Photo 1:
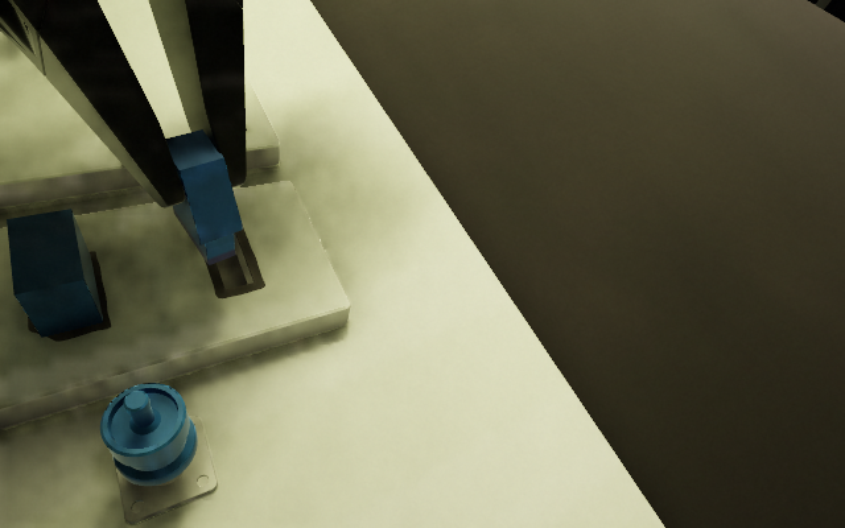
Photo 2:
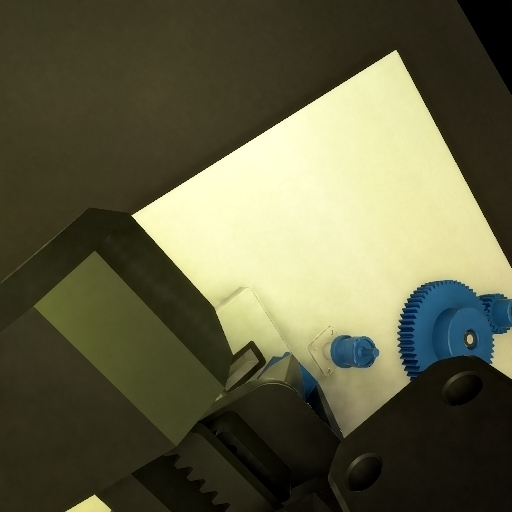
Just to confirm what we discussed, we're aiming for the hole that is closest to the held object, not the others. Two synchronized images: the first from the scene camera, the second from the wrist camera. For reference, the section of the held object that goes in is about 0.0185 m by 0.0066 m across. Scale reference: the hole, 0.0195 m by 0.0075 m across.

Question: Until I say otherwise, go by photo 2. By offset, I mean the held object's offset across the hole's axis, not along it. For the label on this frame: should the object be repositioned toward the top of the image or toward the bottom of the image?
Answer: Top
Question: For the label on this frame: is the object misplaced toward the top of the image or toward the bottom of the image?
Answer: Bottom
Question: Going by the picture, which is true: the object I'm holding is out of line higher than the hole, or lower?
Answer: lower
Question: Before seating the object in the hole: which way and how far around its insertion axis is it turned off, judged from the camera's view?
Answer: counterclockwise 12°
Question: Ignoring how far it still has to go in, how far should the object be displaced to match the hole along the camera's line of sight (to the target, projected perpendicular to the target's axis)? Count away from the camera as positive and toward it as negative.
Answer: -5.0 mm
